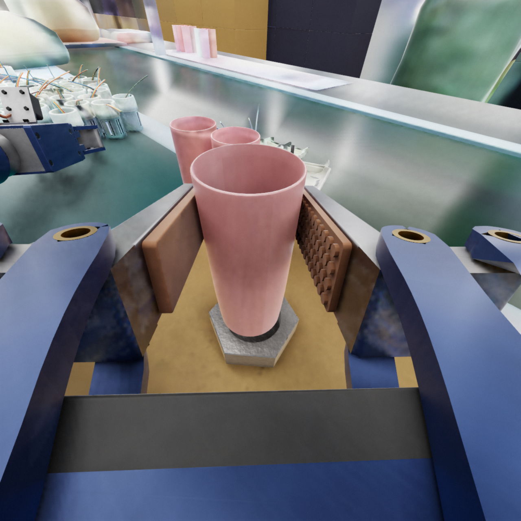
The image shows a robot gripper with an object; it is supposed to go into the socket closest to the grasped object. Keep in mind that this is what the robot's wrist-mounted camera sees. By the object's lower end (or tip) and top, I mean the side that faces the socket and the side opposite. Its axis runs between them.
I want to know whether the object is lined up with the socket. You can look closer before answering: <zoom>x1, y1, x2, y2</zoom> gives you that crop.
<zoom>150, 100, 410, 360</zoom>
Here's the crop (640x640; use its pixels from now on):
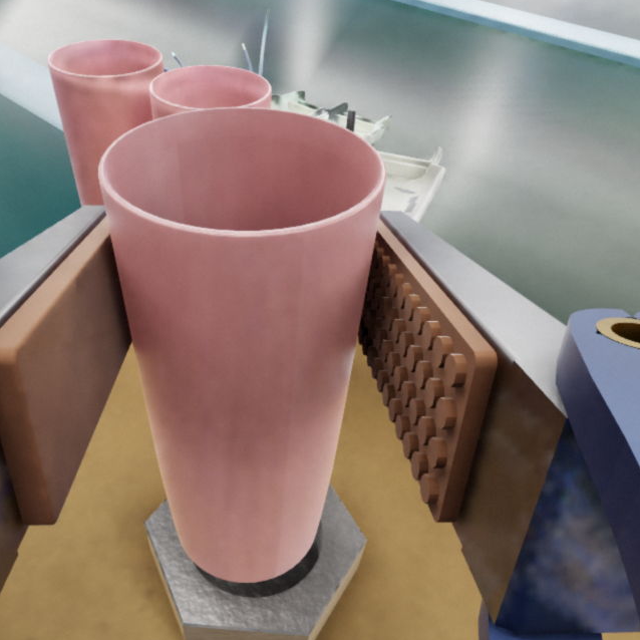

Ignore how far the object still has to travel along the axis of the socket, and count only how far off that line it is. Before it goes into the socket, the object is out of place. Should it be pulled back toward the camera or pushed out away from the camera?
Pushed out

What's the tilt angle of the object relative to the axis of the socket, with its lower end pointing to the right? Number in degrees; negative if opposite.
0.5

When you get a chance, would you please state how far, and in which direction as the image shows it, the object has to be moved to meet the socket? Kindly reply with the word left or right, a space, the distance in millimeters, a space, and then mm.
right 2.1 mm

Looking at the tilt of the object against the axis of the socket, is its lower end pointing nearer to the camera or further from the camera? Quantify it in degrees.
Nearer, 1.1°

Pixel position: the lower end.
(247, 517)

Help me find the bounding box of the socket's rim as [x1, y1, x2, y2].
[186, 473, 322, 597]

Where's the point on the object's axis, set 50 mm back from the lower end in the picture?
(246, 379)

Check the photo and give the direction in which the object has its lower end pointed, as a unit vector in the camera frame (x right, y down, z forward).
[-0.03, 0.68, 0.73]

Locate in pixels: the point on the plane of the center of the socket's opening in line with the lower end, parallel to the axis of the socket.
(247, 542)

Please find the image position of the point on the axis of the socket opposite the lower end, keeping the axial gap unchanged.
(255, 504)
